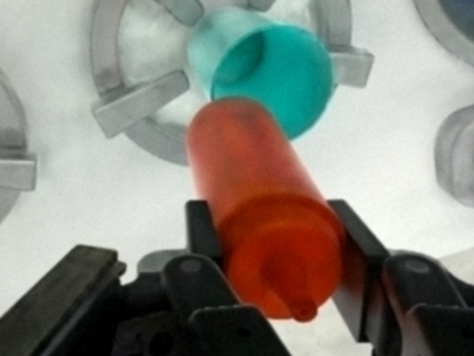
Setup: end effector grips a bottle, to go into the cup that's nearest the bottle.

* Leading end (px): [232, 139]
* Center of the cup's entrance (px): [273, 88]
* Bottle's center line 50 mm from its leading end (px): [253, 191]
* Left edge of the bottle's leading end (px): [185, 139]
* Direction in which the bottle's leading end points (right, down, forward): [0.02, -0.33, 0.94]
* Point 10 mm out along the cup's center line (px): [282, 97]
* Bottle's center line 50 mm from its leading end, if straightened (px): [275, 201]
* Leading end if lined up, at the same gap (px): [276, 91]
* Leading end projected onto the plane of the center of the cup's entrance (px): [229, 135]
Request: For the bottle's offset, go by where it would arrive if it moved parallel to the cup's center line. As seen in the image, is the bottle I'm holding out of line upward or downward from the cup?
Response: downward
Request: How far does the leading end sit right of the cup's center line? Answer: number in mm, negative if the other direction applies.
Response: -15.9
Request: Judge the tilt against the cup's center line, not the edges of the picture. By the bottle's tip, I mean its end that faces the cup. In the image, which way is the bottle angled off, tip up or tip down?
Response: Tip down
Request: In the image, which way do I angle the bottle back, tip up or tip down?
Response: Tip up
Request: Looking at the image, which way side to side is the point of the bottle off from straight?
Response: Right
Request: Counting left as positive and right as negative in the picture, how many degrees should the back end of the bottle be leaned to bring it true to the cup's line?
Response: -8.1°
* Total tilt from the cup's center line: 9.2°
